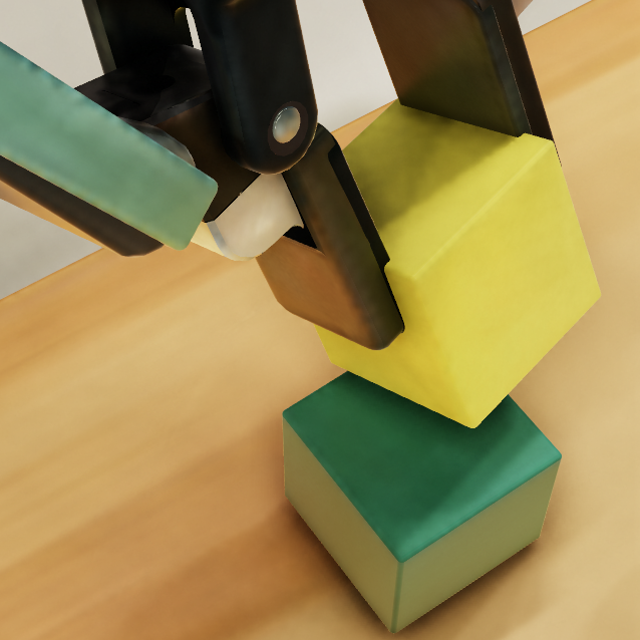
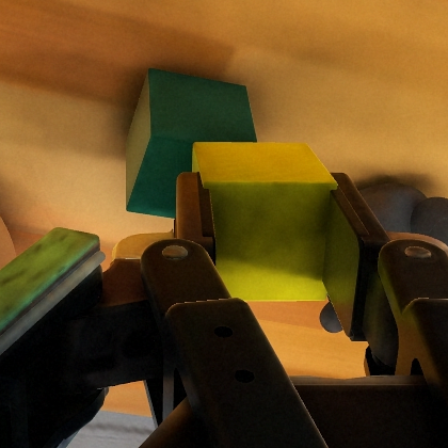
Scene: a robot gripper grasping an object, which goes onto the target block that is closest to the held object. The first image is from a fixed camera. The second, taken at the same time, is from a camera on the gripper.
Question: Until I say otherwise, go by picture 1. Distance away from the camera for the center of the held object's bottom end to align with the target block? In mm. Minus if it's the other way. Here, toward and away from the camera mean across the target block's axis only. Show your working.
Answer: Picture 1: leading end at [463, 331], target block at [420, 432]
Picture 2: leading end at [246, 195], target block at [190, 184]
Let g be the gap along the axis, d the offset away from picture 1's camera, and s the offset to the right in picture 1
s ≈ 4.3 mm
In picture 1 it looks 15.4 mm out along the axis: 0.46 g + 0.89 d - 0.02 s = 15.4
In picture 2 it looks 4.0 mm out along the axis: 0.72 g - 0.3 d + 0.63 s = 4.0
Solving: g = 7.4 mm, d = 13.6 mm
Answer: -13.6

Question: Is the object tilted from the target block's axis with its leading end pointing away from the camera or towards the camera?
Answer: Towards

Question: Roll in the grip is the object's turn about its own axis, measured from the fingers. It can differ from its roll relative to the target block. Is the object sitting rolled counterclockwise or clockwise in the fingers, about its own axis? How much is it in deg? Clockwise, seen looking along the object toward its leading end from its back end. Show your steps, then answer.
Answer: Across its leading end, its midline runs from [399, 396] to [525, 267]
Square in the fingers, that would run from [399, 397] to [525, 267]
So it's rolled about 1° clockwise
Answer: 1 degree clockwise

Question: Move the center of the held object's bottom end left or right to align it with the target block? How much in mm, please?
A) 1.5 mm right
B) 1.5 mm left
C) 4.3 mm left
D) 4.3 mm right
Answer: C

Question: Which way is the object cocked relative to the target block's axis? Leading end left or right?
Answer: Right

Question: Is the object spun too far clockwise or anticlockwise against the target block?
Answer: anticlockwise

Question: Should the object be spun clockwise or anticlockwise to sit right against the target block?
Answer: clockwise

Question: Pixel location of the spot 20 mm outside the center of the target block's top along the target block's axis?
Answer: [427, 365]

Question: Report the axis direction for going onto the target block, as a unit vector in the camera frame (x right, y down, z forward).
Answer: [0.09, 0.53, 0.84]

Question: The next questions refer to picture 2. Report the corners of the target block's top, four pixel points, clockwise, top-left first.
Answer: [151, 134], [261, 153], [225, 227], [124, 212]

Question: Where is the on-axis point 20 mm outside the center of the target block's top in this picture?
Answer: [196, 242]

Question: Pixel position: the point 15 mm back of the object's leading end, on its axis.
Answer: [256, 218]

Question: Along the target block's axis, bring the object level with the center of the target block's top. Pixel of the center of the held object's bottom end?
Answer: [243, 174]

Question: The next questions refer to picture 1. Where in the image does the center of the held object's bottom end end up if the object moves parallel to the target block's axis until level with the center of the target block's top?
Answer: [459, 356]

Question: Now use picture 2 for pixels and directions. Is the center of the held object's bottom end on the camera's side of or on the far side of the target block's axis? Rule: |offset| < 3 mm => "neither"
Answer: neither

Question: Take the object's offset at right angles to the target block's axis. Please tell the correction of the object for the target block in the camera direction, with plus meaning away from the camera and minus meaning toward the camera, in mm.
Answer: +1.2 mm

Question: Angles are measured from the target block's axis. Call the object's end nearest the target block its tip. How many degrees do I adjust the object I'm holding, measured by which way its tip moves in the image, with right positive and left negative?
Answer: 4°

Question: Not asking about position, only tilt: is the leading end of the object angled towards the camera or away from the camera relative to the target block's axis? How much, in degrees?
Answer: 25 degrees away
